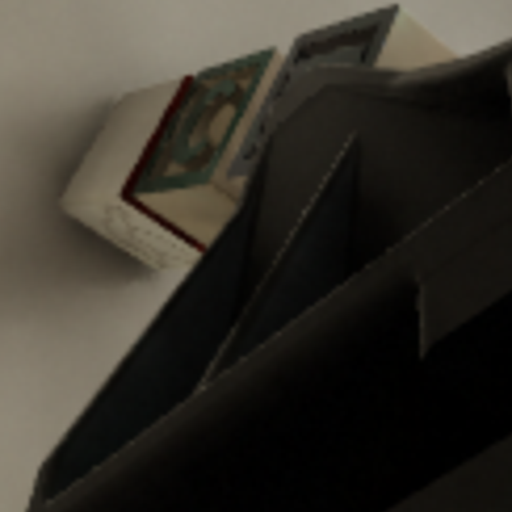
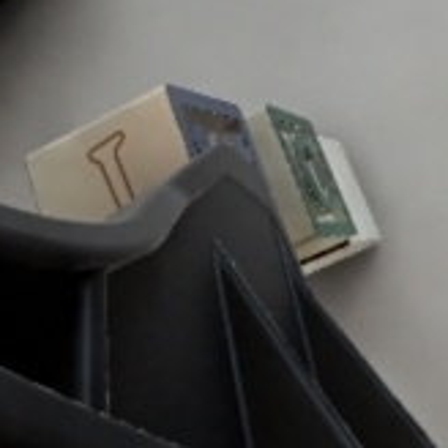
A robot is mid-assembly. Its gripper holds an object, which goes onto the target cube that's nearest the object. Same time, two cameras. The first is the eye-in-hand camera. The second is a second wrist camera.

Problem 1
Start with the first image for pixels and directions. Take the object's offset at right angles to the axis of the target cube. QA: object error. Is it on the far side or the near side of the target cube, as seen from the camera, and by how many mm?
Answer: Near side, 2.4 mm

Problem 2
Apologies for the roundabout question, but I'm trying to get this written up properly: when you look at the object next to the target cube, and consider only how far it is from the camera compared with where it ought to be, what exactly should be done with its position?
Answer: Move it farther from the camera

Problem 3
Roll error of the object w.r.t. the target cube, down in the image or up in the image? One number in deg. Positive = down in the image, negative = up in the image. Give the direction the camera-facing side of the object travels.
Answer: -1

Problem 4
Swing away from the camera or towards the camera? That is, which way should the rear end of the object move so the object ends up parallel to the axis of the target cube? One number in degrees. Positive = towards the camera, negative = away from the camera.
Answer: -1

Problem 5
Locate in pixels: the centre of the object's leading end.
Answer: [324, 150]

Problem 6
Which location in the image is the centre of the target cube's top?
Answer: [302, 155]

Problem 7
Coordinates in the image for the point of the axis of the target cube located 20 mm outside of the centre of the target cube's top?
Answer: [367, 144]

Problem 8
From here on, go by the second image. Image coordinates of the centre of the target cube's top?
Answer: [227, 198]

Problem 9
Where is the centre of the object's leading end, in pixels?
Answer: [198, 207]

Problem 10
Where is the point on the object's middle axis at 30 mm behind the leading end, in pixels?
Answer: [112, 203]

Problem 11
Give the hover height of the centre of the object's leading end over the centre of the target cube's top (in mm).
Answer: 10.4 mm

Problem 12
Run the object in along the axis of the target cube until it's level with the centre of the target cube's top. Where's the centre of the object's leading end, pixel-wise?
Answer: [220, 208]

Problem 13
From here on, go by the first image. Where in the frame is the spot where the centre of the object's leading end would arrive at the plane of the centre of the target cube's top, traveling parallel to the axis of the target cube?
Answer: [291, 156]

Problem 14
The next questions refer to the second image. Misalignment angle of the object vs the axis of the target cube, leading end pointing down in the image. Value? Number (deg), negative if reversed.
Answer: -1

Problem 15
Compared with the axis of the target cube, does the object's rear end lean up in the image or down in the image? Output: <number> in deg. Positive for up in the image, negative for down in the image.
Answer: -1
